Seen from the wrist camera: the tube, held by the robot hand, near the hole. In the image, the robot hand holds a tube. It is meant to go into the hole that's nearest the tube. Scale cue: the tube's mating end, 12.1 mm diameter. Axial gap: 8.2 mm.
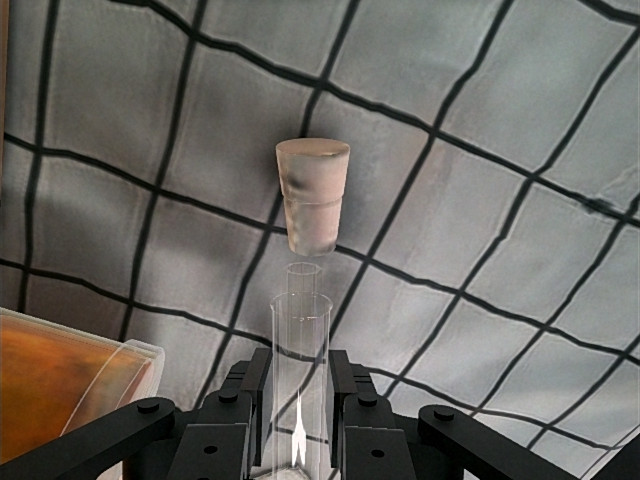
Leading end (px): [302, 268]
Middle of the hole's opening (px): [312, 246]
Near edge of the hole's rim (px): [312, 256]
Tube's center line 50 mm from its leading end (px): [299, 399]
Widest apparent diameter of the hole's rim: 42 px
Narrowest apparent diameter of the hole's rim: 18 px
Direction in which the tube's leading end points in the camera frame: [0.03, -0.96, -0.27]
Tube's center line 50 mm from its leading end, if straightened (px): [303, 383]
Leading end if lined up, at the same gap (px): [312, 268]
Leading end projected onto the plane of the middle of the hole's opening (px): [302, 245]
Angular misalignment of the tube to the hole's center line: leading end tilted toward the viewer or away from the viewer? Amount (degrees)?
Away, 10.1°
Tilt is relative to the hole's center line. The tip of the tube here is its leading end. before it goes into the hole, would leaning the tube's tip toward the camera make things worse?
no
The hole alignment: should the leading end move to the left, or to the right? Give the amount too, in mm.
Right, 3.3 mm
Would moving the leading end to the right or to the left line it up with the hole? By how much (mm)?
Right, 3.3 mm
